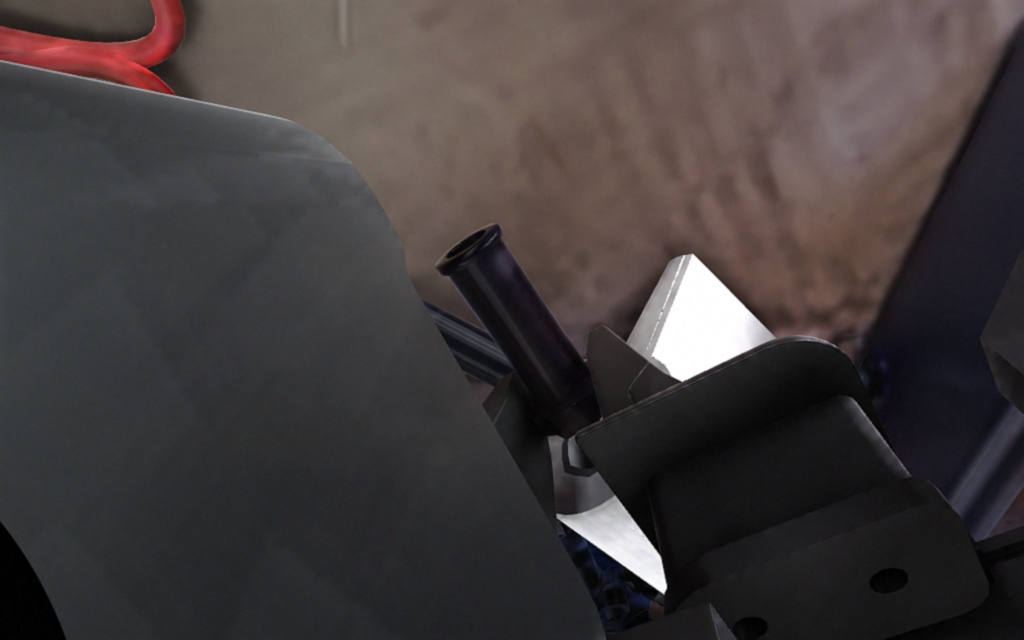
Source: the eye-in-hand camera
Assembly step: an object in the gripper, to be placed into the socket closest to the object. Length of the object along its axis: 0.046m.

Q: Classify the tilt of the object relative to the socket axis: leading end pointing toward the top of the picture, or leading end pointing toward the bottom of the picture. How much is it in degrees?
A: 14.4° down

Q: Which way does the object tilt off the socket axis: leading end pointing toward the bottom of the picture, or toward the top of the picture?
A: down

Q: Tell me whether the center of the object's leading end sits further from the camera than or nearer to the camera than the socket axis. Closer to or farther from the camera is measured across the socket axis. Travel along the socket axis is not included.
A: nearer

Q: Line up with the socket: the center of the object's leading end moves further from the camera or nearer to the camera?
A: further

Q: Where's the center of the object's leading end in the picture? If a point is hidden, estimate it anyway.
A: (581, 410)

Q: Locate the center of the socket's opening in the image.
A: (599, 430)

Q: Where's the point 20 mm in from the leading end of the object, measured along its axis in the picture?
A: (534, 342)

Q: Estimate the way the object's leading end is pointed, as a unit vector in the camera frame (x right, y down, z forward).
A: [0.54, 0.78, 0.31]

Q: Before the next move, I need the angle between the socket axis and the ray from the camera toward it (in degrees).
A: 58.1

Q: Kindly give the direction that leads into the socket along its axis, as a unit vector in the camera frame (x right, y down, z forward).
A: [0.72, 0.60, 0.34]

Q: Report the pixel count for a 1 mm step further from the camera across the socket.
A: 2.3

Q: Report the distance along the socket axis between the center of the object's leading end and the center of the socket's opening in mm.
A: 9.8 mm

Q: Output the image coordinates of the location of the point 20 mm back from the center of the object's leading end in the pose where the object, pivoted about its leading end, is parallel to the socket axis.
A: (517, 359)

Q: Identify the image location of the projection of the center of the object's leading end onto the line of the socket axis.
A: (570, 407)

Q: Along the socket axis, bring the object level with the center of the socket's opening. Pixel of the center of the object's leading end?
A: (610, 434)
